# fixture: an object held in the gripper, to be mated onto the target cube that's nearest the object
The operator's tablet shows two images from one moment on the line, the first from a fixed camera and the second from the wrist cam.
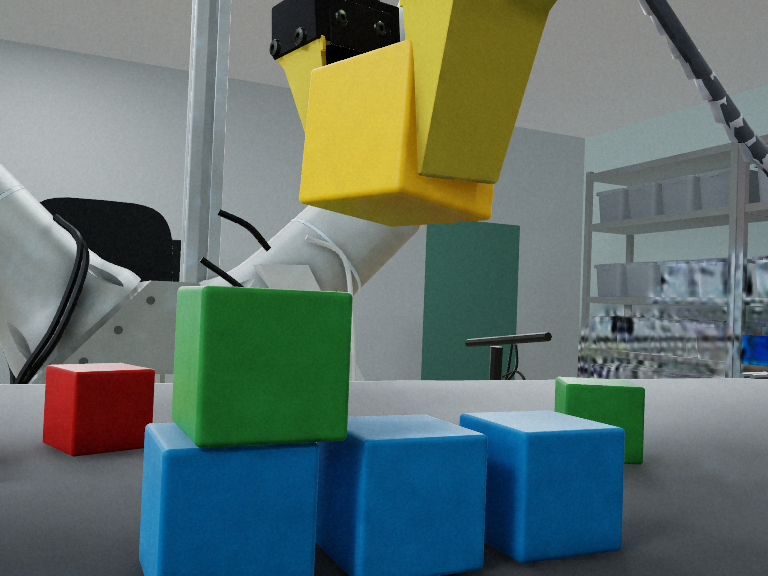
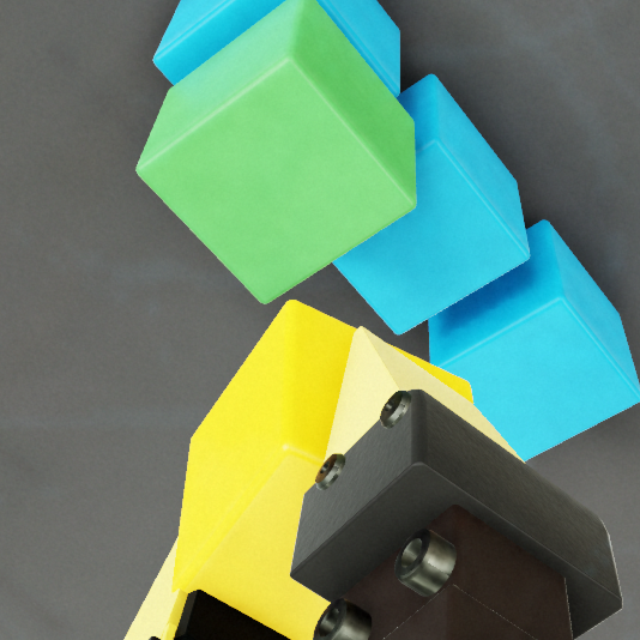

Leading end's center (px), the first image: [395, 212]
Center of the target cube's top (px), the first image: [399, 425]
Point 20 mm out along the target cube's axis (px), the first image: [402, 338]
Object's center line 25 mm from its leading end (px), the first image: [404, 98]
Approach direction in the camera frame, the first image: [-0.04, 1.00, -0.03]
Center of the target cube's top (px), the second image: [416, 243]
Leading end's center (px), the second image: [328, 409]
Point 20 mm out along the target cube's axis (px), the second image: [417, 305]
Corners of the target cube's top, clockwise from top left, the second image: [297, 227], [437, 136], [534, 259], [397, 340]
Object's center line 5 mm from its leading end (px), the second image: [329, 433]
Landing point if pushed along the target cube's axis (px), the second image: [342, 241]
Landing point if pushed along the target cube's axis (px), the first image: [386, 435]

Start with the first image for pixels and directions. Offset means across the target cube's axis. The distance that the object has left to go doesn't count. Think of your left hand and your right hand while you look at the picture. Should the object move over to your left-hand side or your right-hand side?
It should move over to the right-hand side.

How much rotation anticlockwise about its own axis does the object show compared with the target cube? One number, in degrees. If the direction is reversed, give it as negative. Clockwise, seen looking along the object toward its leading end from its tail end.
+21.7

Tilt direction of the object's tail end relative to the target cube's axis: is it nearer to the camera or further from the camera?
Further

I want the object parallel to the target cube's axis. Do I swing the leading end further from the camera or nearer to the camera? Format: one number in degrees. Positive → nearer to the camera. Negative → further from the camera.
-3.0

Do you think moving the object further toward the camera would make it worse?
Yes

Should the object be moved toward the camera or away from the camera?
away from the camera

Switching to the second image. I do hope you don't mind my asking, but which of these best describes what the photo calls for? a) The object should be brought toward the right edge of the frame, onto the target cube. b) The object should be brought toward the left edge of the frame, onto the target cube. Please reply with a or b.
a
